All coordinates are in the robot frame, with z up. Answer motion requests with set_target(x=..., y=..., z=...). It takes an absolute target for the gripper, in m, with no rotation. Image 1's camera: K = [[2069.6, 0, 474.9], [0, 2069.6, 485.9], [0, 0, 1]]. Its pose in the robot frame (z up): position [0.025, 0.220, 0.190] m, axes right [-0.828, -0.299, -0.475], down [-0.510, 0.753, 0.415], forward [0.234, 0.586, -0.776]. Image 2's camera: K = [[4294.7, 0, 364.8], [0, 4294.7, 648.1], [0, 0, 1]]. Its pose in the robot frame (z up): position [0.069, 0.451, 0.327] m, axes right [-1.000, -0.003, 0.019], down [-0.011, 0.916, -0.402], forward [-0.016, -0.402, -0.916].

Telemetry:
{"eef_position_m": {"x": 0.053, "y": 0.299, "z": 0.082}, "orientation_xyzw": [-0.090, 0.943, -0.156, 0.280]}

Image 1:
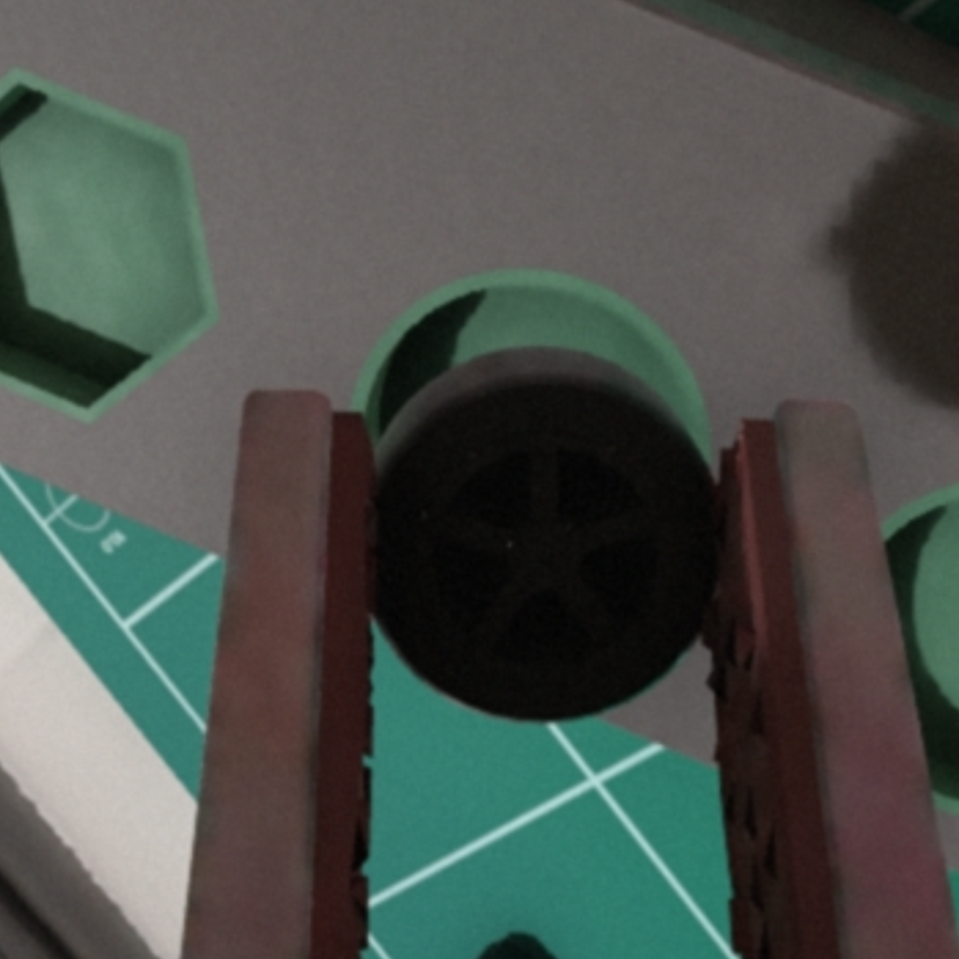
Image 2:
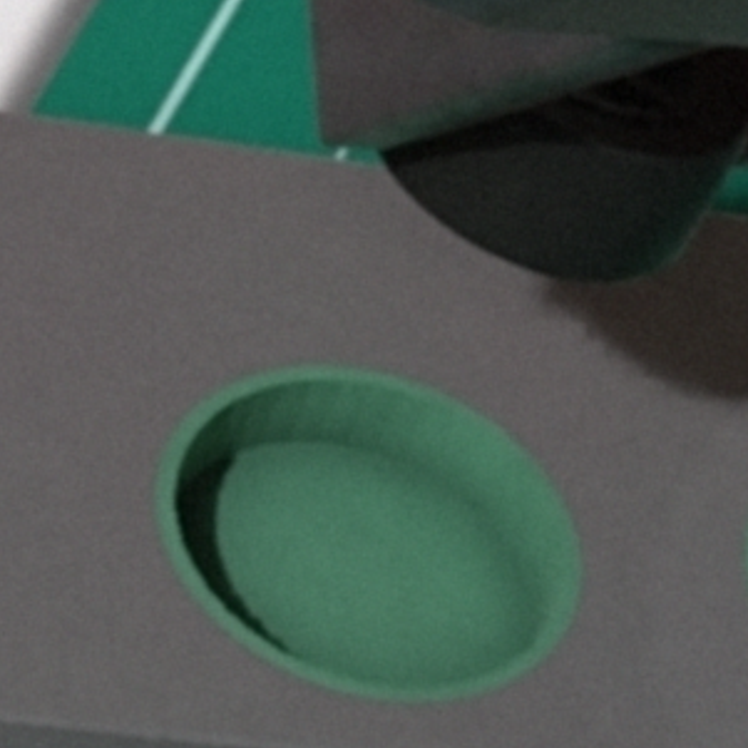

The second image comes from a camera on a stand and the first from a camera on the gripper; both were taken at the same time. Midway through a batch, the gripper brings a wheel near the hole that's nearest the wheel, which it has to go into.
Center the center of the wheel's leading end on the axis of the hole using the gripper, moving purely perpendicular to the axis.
set_target(x=0.055, y=0.305, z=0.084)
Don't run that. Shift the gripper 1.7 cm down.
set_target(x=0.053, y=0.299, z=0.065)
